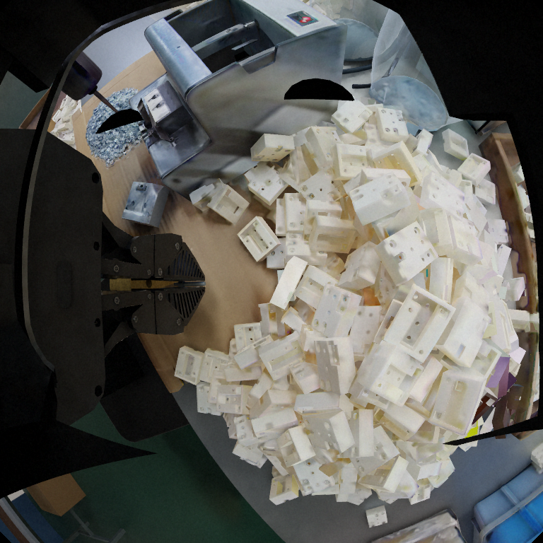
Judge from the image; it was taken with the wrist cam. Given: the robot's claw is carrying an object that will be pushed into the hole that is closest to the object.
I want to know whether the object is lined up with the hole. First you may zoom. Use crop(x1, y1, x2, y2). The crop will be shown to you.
crop(120, 220, 220, 320)
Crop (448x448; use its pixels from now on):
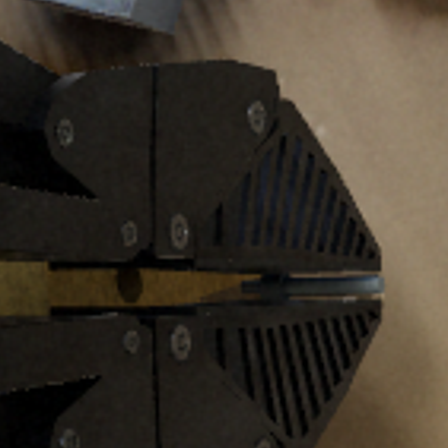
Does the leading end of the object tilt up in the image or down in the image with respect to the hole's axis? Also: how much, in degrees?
6 degrees up
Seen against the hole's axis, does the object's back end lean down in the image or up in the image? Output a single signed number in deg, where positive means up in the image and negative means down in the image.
-6
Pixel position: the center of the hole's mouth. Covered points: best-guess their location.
[129, 281]
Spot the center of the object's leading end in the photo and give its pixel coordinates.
[243, 286]
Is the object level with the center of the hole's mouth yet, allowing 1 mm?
No
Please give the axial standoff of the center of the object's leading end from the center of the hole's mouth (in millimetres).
25.1
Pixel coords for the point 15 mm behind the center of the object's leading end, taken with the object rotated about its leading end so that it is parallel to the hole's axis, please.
[314, 277]
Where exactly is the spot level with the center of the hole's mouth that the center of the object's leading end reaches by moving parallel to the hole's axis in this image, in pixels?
[135, 300]
